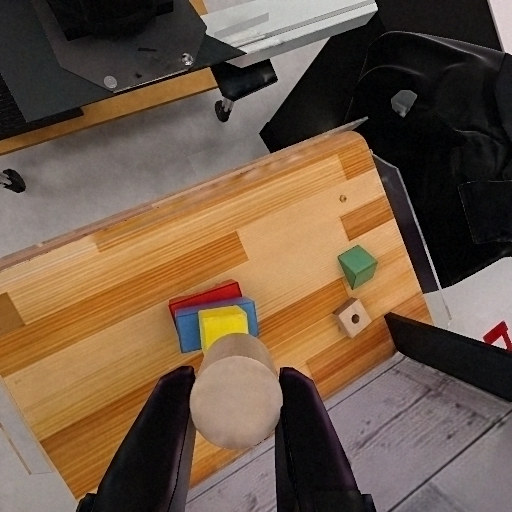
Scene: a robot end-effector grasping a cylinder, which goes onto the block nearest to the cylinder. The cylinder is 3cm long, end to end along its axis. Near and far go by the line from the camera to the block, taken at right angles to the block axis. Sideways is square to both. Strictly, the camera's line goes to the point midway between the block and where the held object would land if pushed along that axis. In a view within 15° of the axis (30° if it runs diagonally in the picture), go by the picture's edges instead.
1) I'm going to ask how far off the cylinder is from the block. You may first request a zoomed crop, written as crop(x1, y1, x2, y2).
crop(100, 250, 280, 430)
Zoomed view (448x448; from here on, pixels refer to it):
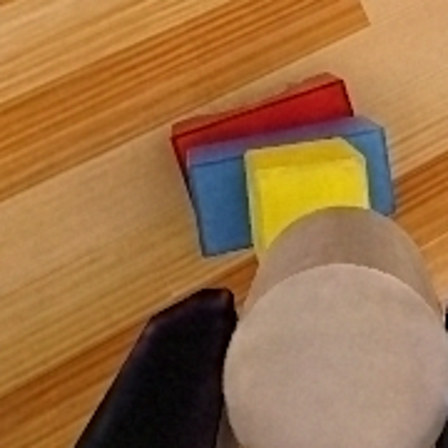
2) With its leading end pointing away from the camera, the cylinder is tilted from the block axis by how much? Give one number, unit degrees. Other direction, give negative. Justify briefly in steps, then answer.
Leading end at (342, 292)
20 mm back along its center line: (340, 346)
If it were straight, that would be at (373, 347)
The difference has a component of 18.1 px closer to the camera
At about 6.97 px/mm, that's 18.1 / 6.97 = 2.6 mm
Its tail end leans asin(2.6 / 20) = 7° that way, so its leading end points farther from the camera
=> +7
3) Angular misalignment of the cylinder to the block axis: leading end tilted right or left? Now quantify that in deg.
10° right
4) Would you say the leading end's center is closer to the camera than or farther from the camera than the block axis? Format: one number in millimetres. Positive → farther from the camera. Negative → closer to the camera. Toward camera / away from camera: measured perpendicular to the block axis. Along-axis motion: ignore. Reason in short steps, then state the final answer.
Leading end at (342, 292), block at (315, 217)
Gap along the axis ≈ 74.7 mm
Pushed straight on, it lands at (282, 183)
Its miss has a component of 46.3 px closer to the camera
Scale that way ≈ 3.7 px/mm
Offset = 46.3 / 3.7 = 12.5 mm
=> -12.5
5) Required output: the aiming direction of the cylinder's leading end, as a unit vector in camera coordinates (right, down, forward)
[-0.05, 0.02, 1.00]
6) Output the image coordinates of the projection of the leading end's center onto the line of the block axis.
(393, 344)
